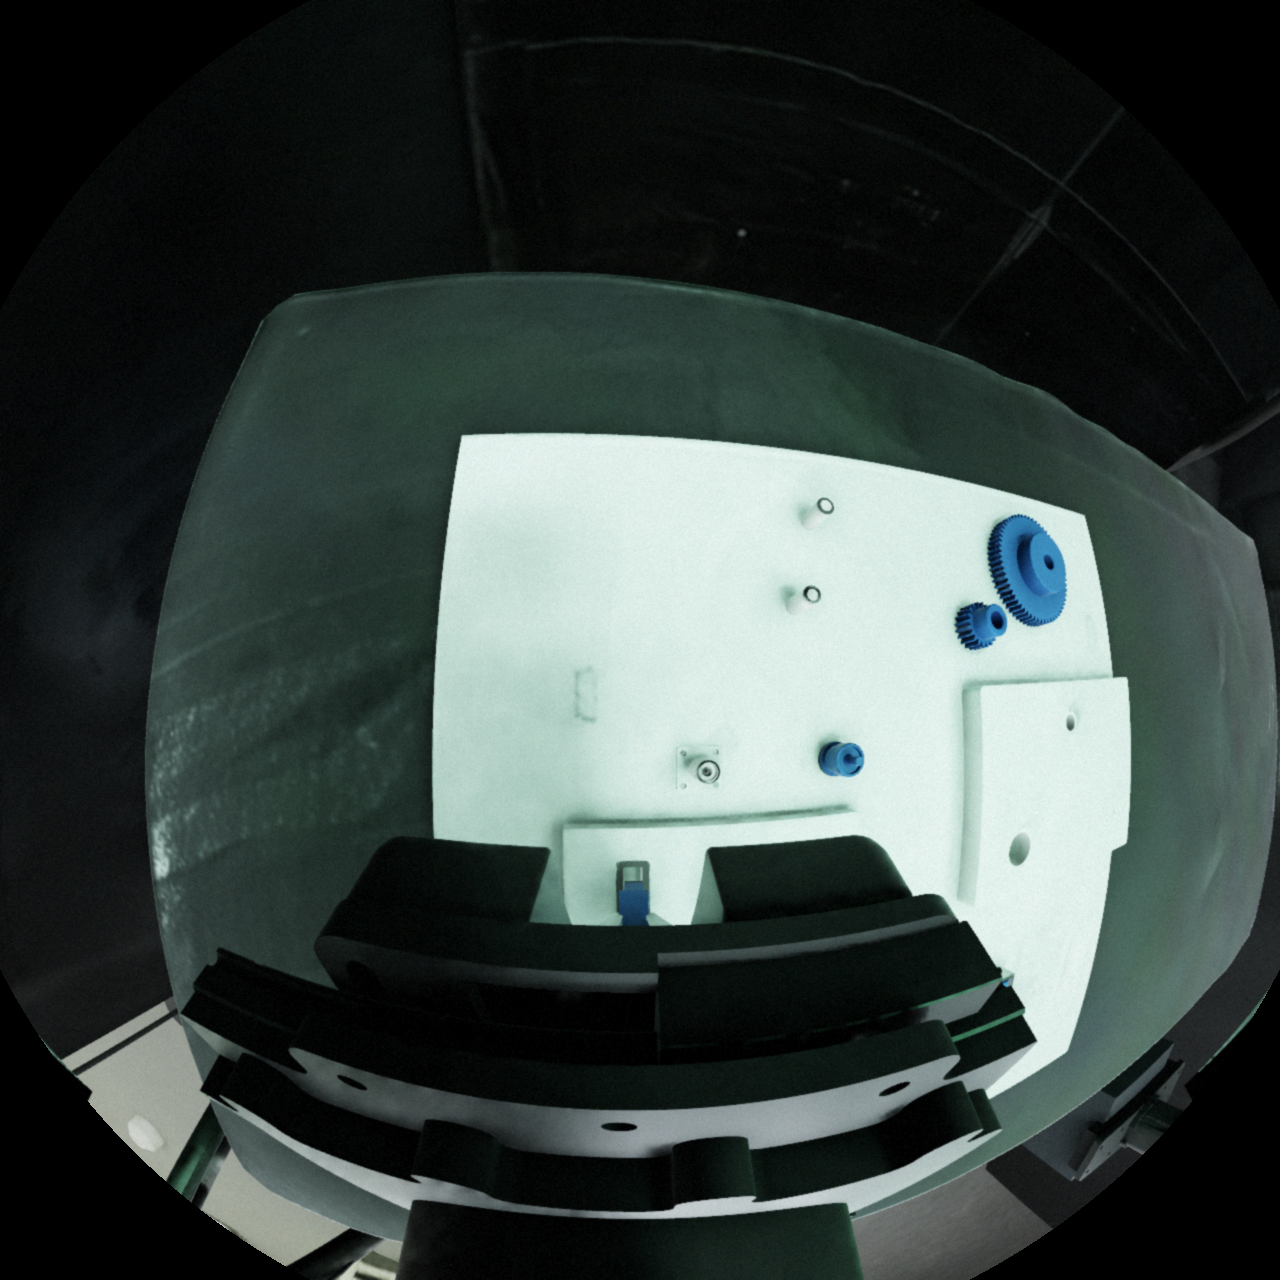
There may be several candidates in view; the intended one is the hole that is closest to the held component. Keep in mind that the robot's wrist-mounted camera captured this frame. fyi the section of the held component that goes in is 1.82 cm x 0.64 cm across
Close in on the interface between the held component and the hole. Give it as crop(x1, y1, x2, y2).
crop(570, 850, 670, 950)
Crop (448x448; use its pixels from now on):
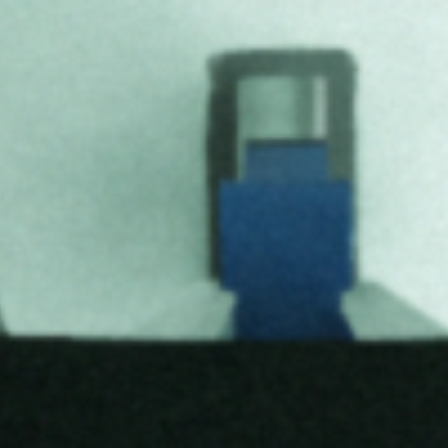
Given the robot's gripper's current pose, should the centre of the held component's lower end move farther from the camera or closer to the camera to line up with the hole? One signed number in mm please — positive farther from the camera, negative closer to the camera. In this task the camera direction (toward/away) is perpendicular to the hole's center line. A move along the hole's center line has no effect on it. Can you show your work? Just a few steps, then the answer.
Leading end at (288, 240), hole at (282, 186)
Gap along the axis ≈ 8.2 mm
Pushed straight in, it lands at (279, 207)
Its miss has a component of 19.1 px farther from the camera
Scale that way ≈ 11.2 px/mm
Offset = 19.1 / 11.2 = 1.7 mm
Final answer: -1.7
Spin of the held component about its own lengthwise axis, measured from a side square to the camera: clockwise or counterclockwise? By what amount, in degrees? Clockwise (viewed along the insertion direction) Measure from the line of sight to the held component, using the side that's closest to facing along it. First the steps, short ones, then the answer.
Across its leading end, its midline runs from (247, 240) to (329, 239)
Square to the camera, that would run from (247, 240) to (329, 240)
So it's rolled about 1° counterclockwise
Final answer: 1 deg counterclockwise
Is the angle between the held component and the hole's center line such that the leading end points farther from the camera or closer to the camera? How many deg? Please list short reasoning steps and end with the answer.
Leading end at (288, 240)
10 mm back along its center line: (288, 301)
If it were straight, that would be at (300, 285)
The difference has a component of 13.7 px farther from the camera
At about 12.08 px/mm, that's 13.7 / 12.08 = 1.1 mm
Its rear end leans asin(1.1 / 10) = 6° that way, so its leading end points closer to the camera
Final answer: 6 deg closer
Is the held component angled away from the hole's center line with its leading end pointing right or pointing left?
Right
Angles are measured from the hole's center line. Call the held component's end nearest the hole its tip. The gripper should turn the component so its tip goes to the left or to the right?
So the tip goes to the left.
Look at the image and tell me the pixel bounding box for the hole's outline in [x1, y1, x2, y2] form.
[235, 75, 327, 294]
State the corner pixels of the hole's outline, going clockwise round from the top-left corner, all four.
(235, 77), (327, 75), (327, 291), (237, 294)
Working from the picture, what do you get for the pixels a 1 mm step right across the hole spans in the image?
12.4
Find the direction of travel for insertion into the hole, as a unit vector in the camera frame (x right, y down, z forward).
[-0.10, 0.18, 0.98]
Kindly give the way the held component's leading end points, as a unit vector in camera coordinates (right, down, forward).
[-0.01, 0.04, 1.00]
